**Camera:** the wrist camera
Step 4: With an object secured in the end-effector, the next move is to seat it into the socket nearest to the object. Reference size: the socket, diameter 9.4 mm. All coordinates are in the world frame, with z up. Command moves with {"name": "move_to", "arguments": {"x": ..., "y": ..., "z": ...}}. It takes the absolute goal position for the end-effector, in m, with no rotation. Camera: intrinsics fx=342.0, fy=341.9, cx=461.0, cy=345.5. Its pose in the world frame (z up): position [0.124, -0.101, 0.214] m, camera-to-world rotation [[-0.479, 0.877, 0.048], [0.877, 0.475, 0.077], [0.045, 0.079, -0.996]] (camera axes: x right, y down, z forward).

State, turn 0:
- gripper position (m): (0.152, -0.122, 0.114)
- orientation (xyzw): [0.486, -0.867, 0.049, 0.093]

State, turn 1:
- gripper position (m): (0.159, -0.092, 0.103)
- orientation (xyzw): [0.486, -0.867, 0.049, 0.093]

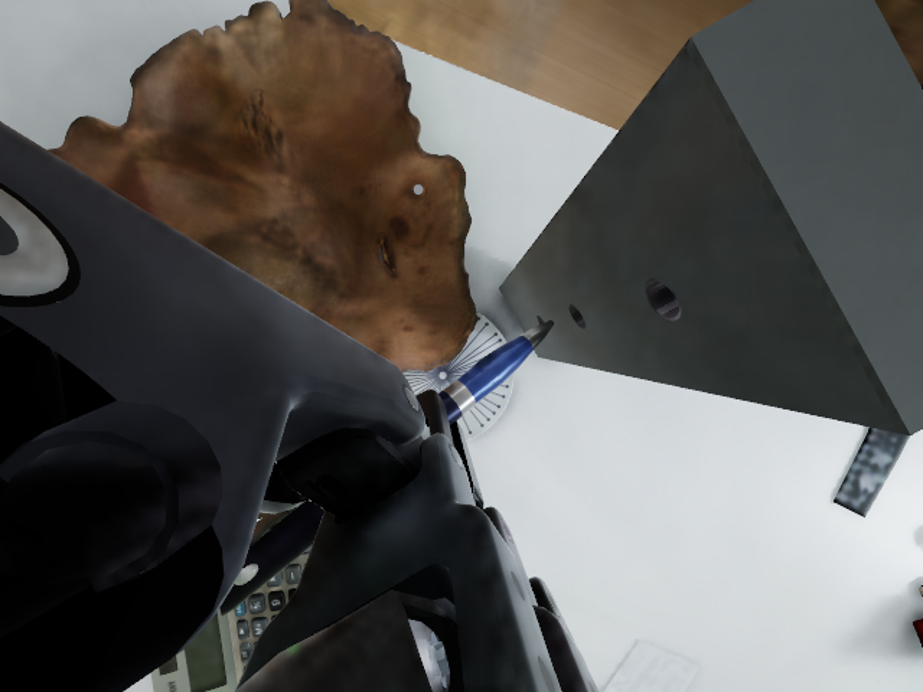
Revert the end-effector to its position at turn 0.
{"name": "move_to", "arguments": {"x": 0.152, "y": -0.122, "z": 0.114}}
